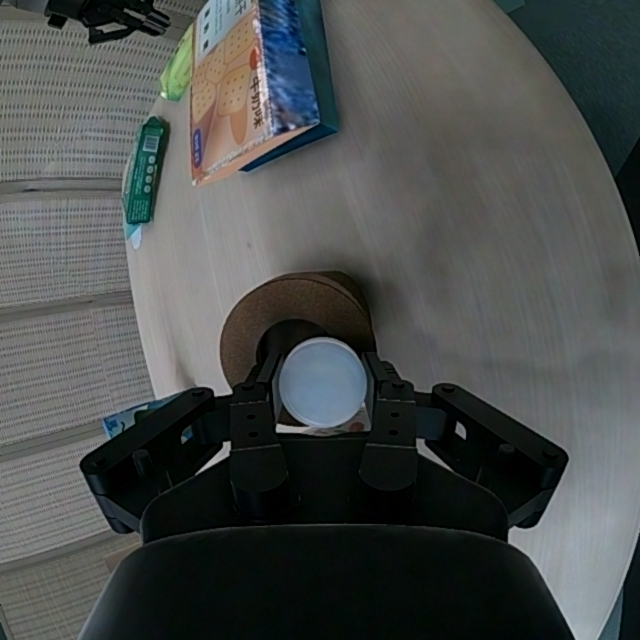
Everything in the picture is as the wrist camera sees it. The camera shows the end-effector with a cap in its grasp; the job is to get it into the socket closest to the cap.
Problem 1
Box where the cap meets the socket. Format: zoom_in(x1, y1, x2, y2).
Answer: zoom_in(170, 260, 400, 490)
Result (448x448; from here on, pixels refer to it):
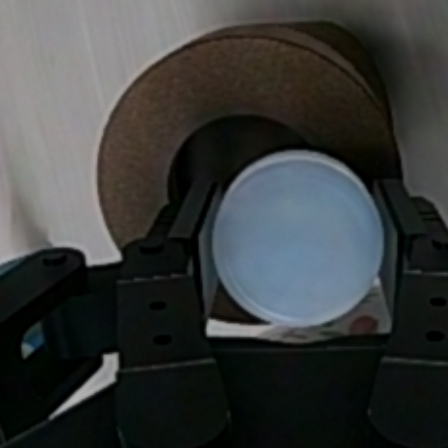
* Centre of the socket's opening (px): (246, 193)
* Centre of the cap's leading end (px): (297, 229)
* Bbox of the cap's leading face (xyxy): [218, 150, 376, 304]
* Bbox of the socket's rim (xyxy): [167, 114, 327, 264]
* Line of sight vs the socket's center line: 21°
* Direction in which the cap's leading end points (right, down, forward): [0.00, -0.03, 1.00]
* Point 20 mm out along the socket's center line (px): (238, 221)
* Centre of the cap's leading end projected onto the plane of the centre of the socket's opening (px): (297, 216)
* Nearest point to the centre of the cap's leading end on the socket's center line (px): (243, 205)

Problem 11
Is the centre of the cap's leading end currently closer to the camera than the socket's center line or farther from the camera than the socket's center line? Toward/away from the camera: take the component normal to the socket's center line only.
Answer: Farther

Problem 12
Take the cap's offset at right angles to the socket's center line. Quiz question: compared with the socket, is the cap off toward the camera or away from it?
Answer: Away from it

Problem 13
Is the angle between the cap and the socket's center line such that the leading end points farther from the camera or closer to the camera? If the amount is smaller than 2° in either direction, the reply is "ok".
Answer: Farther

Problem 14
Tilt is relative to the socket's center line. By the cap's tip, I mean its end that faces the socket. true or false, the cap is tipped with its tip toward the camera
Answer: false

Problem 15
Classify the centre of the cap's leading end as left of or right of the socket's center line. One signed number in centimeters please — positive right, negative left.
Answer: +1.47

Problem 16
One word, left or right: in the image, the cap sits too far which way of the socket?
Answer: right
